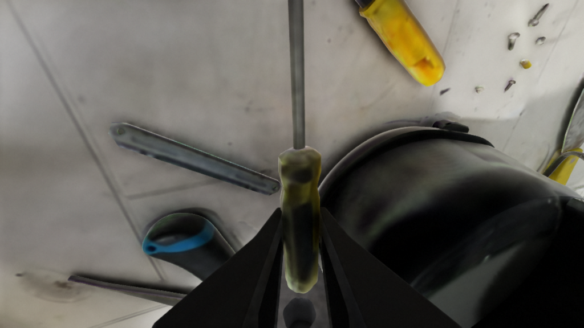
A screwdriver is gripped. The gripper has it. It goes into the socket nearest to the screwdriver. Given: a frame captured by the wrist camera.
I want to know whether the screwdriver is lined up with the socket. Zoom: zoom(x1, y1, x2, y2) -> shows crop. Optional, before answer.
zoom(220, 158, 390, 328)
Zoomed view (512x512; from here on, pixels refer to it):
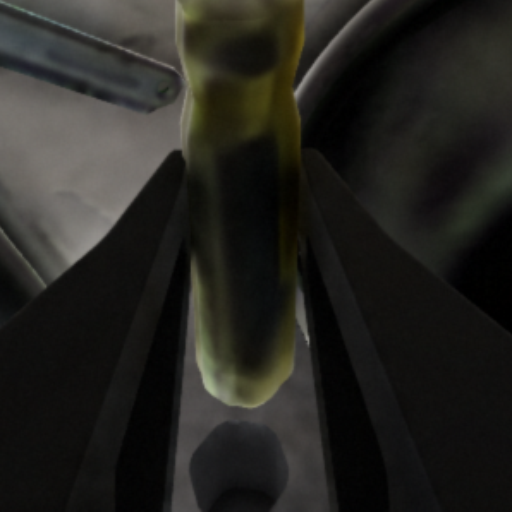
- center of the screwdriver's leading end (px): [245, 379]
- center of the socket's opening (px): [238, 469]
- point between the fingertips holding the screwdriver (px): [244, 175]
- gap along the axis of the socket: 38.0 mm
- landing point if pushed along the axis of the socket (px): [249, 476]
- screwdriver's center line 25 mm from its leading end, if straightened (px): [242, 300]
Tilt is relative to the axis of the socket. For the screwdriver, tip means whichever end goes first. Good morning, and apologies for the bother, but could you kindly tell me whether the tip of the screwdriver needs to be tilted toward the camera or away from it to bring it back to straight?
Away
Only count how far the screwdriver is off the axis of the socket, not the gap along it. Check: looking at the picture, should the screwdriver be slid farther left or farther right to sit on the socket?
Farther left
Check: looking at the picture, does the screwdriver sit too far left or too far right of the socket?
Too far right
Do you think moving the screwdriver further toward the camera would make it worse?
Yes
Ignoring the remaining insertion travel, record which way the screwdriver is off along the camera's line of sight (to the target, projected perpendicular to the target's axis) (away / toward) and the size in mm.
Toward, 1.6 mm
